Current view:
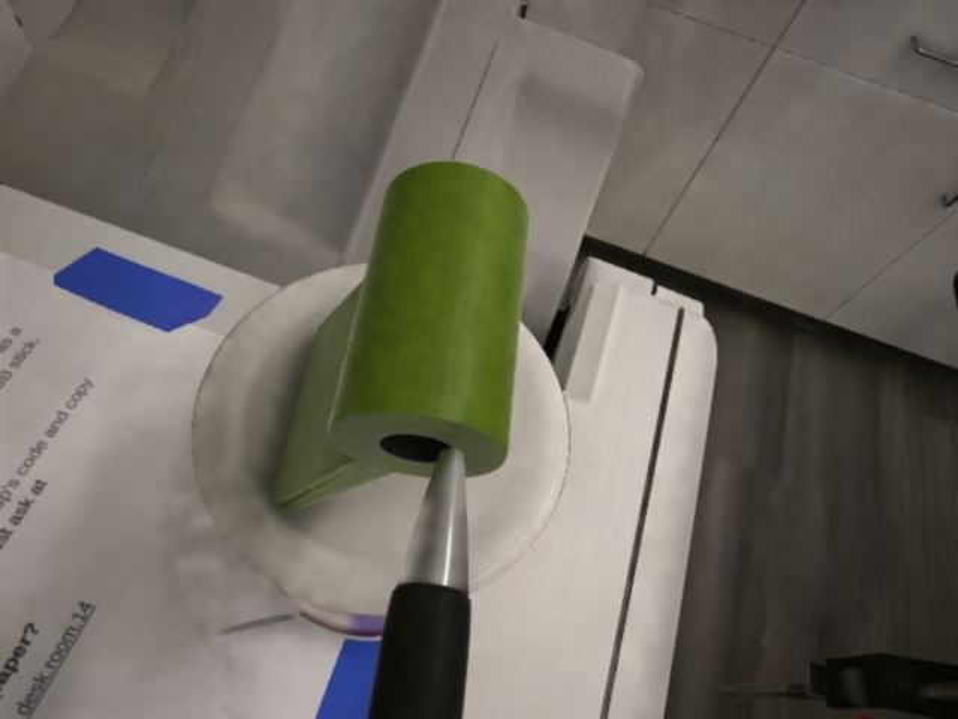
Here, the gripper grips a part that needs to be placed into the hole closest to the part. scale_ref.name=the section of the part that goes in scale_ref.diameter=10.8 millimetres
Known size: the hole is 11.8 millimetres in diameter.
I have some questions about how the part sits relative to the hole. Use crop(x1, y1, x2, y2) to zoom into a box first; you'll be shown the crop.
crop(240, 329, 630, 719)
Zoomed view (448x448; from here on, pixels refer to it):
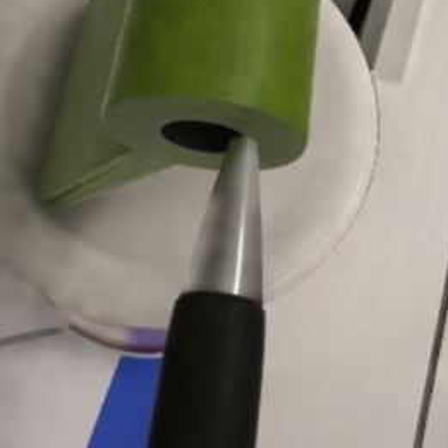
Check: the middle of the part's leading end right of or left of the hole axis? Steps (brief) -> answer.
Leading end at x=243, y=142, hole at x=204, y=137
Gap along the axis ≈ 2.8 mm
Pushed straight in, it lands at x=246, y=121
Its miss has a component of 39.2 px right
Scale that way ≈ 7.72 px/mm
Offset = 39.2 / 7.72 = 5.1 mm
Answer: right
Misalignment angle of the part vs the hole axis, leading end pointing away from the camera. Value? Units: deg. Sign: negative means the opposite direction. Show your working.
If it were straight, the part would be seen about 70° from end-on
It's seen about 66° from end-on
Its rear end leans 70 - 66 = 4° toward the camera, so its leading end points away from the camera
Answer: 4
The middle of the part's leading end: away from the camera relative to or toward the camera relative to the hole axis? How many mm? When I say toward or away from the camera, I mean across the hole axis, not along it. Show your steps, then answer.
Leading end at x=243, y=142, hole at x=204, y=137
Gap along the axis ≈ 2.8 mm
Pushed straight in, it lands at x=246, y=121
Its miss has a component of 22.1 px toward the camera
Scale that way ≈ 2.76 px/mm
Offset = 22.1 / 2.76 = 8.0 mm
Answer: toward, 8.0 mm
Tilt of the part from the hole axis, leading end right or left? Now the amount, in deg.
0°
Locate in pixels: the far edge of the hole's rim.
x=203, y=151
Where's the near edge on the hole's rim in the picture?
x=205, y=121
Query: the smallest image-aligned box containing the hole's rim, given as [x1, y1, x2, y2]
[160, 120, 247, 153]
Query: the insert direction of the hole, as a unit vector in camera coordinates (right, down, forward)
[0.11, -0.87, 0.48]
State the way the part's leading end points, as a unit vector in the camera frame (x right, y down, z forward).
[0.10, -0.83, 0.54]
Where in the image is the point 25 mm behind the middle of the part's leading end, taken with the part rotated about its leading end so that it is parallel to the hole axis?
x=213, y=364
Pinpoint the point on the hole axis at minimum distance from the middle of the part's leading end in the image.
x=200, y=157
